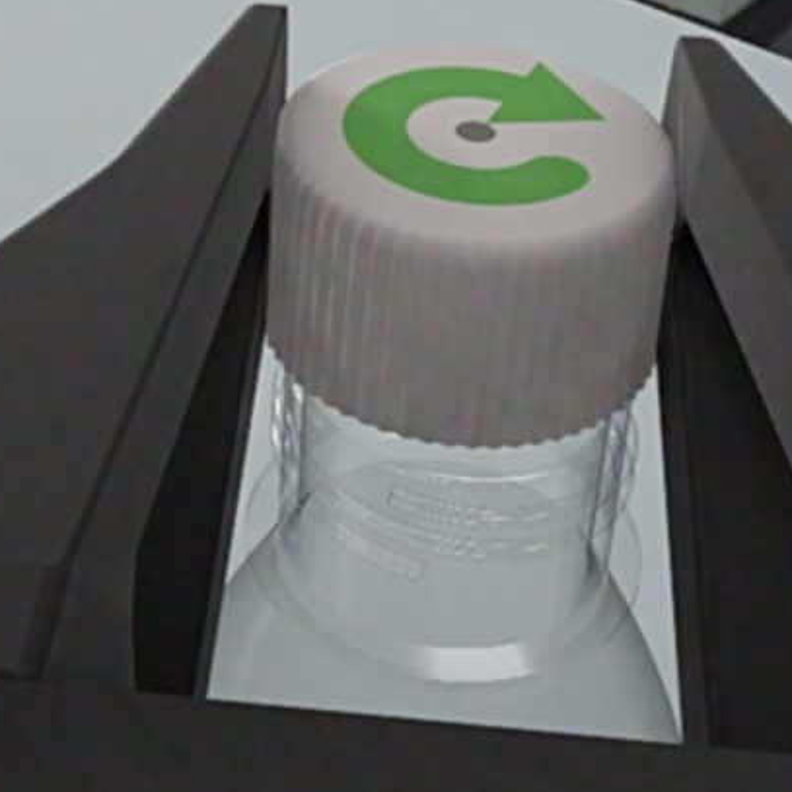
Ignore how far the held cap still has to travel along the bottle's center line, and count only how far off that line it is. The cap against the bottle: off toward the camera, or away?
away
